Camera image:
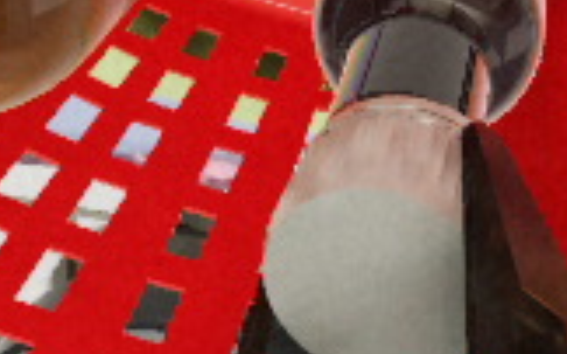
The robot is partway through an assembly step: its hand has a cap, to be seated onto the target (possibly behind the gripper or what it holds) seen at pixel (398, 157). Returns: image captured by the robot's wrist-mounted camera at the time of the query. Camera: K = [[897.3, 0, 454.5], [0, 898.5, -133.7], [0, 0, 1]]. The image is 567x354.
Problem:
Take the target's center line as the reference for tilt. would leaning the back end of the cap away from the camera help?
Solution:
yes
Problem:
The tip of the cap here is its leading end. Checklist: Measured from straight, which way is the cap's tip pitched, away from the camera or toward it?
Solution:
The tip is pitched 4° away from the camera.
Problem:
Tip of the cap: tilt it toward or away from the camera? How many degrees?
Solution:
Toward, 4°
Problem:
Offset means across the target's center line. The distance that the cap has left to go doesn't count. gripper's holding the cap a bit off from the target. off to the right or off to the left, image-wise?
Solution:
to the right
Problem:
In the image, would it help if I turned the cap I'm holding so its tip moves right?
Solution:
No
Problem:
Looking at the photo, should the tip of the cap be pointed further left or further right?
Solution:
It should be pointed further left.
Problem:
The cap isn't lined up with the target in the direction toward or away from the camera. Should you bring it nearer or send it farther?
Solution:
Nearer
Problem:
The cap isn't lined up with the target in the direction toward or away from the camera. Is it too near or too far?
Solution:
Too far
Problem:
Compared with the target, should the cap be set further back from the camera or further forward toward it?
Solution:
Further forward
